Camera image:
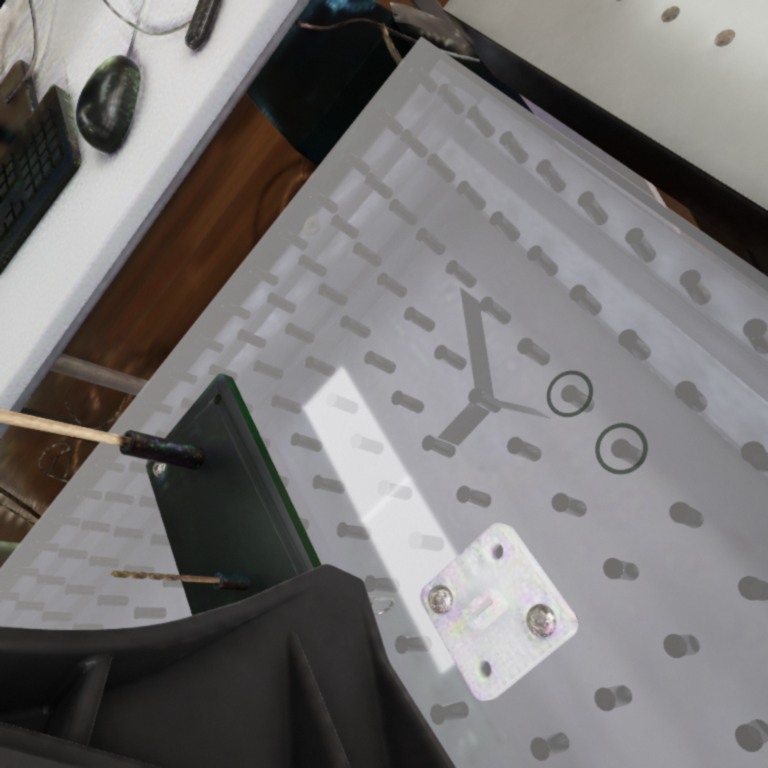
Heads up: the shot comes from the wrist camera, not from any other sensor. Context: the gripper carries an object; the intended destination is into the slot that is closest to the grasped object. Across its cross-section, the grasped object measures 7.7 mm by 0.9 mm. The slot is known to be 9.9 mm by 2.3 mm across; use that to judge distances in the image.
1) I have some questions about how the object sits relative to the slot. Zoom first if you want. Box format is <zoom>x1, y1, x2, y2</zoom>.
<zoom>340, 530, 520, 710</zoom>
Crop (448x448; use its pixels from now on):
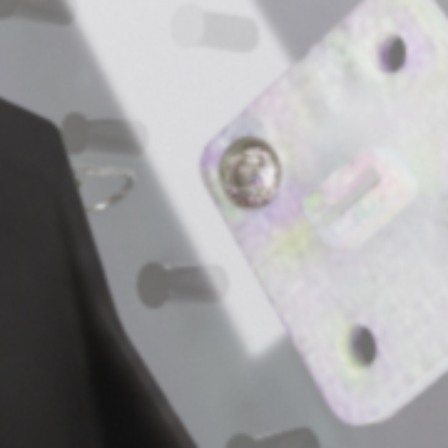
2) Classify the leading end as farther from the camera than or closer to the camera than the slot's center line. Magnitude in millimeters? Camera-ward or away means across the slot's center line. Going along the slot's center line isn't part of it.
farther, 5.6 mm
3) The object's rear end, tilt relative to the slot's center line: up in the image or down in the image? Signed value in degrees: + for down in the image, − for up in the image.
0
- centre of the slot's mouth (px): (347, 196)
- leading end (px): (127, 191)
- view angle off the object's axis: 42°
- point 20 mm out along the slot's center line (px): (259, 193)
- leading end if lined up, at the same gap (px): (170, 190)
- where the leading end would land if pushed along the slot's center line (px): (307, 198)
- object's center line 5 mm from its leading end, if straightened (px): (99, 190)
